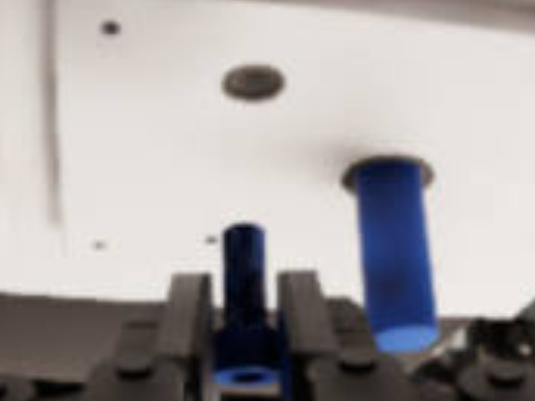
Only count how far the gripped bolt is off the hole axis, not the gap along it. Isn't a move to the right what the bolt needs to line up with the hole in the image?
Yes
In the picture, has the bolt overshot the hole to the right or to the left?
It has overshot to the left.
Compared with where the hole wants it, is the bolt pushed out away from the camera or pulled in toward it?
Pushed out
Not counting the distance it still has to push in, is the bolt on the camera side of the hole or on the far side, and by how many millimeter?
On the far side, 6 mm.
